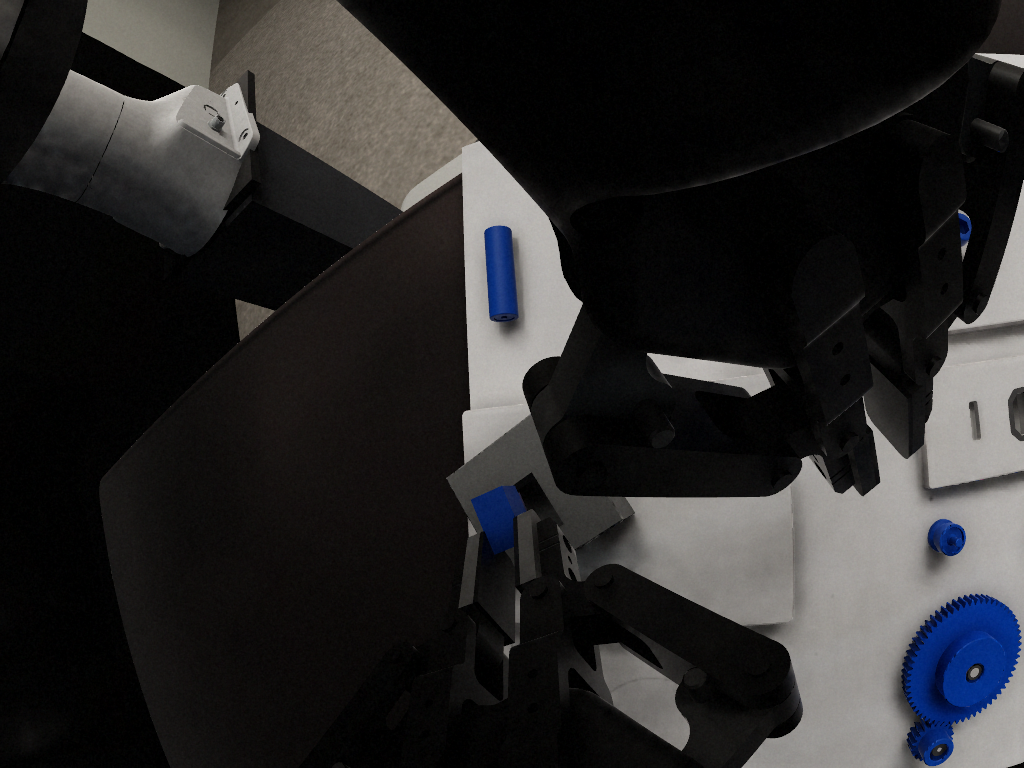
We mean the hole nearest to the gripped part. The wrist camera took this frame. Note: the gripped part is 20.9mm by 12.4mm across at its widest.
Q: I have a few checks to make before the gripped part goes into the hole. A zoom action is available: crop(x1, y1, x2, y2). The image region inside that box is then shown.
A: crop(430, 430, 580, 580)
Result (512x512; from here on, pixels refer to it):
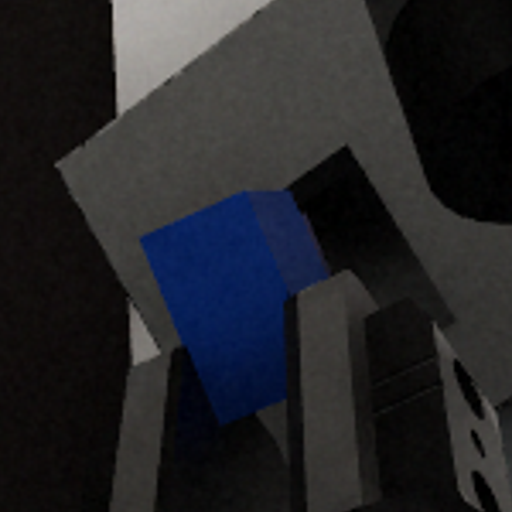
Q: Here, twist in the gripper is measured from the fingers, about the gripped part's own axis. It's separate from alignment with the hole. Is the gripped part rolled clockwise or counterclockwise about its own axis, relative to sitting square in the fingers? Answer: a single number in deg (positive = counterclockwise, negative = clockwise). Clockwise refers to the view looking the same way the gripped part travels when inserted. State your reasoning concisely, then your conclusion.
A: Across its leading end, its midline runs from (274, 227) to (330, 359)
Square in the fingers, that would run from (273, 228) to (331, 359)
So it's rolled about 1° clockwise
So: -1
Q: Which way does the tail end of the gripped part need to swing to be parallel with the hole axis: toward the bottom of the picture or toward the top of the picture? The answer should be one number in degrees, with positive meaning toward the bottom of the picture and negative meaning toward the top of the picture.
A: 1
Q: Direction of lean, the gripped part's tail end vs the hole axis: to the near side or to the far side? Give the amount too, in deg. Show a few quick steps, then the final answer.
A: If it were straight, the gripped part would be seen about 26° from end-on
It's seen about 16° from end-on
Its tail end leans 26 - 16 = 10° to the near side, so its leading end points to the far side
So: 10° to the near side
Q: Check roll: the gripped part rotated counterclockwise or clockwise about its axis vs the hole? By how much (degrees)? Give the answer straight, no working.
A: 9° clockwise
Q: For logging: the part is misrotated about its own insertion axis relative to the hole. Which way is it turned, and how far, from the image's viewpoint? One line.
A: clockwise 9 degrees
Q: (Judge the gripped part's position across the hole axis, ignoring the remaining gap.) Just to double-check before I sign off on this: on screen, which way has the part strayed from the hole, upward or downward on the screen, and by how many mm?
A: Downward, 1.6 mm
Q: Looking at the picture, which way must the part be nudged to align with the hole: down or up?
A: Up
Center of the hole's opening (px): (347, 268)
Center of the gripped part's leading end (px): (302, 293)
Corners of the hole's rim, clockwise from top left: (243, 216), (347, 143), (456, 320), (347, 390)
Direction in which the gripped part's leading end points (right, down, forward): [0.29, 0.19, 0.94]
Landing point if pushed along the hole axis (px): (349, 280)
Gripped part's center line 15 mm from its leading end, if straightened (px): (242, 309)
